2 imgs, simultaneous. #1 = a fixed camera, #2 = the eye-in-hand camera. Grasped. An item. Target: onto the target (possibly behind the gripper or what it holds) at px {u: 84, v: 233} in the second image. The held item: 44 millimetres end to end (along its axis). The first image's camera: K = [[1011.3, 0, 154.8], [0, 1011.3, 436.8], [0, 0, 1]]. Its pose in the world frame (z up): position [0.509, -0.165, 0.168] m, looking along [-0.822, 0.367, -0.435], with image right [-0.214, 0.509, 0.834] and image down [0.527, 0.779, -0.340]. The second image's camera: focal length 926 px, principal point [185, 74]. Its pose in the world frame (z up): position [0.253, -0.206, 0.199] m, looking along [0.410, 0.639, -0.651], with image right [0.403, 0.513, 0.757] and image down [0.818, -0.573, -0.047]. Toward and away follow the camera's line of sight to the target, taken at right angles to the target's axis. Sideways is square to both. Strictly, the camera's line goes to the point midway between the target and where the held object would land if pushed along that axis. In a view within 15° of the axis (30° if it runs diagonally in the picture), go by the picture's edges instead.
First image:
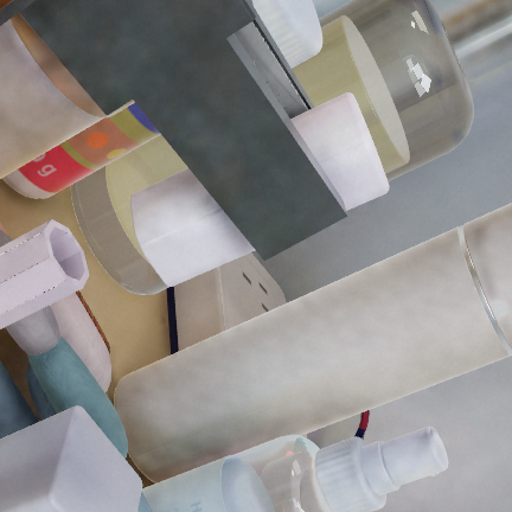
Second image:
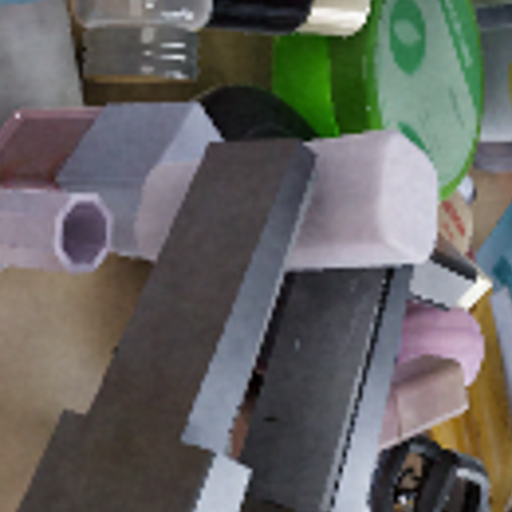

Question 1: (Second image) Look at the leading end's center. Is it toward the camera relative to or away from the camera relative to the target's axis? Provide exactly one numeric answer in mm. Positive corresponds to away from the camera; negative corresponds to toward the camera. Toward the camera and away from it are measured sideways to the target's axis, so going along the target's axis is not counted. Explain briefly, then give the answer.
The second image: leading end at [172, 220], target at [84, 233]
The first image: leading end at [150, 241], target at [67, 253]
Let g be the gap along the axis, d the offset away from the second image's camera, and s the offset downward in the second image
s ≈ -3.4 mm
In the second image it looks 14.0 mm out along the axis: 0.69 g + 0.73 d + 0.01 s = 14.0
In the first image it looks 14.9 mm out along the axis: 0.9 g - 0.24 d - 0.36 s = 14.9
Solving: g = 16.2 mm, d = 3.9 mm
Answer: 3.9
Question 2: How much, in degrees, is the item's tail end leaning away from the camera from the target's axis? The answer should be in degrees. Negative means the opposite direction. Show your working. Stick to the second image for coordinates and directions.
Leading end at [172, 220]
30 mm back along its center line: [326, 204]
If it were straight, that would be at [329, 231]
The difference has a component of 3.3 px toward the camera
At about 3.77 px/mm, that's 3.3 / 3.77 = 0.9 mm
Its tail end leans asin(0.9 / 30) = 2° that way, so its leading end points away from the camera
Answer: -2
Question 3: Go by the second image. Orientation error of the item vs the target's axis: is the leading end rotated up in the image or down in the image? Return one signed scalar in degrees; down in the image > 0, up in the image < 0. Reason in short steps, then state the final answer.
Leading end at [172, 220]
30 mm back along its center line: [326, 204]
If it were straight, that would be at [329, 231]
The difference has a component of 27.0 px up in the image
At about 7.08 px/mm, that's 27.0 / 7.08 = 3.8 mm
Its tail end leans asin(3.8 / 30) = 7° that way, so its leading end points down in the image
Answer: 7
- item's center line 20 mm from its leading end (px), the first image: [248, 197]
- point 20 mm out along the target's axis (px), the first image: [153, 208]
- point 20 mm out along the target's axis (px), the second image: [171, 241]
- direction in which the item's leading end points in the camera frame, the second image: [-0.74, 0.18, 0.65]
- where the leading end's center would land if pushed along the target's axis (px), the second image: [102, 214]
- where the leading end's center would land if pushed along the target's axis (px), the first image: [81, 276]
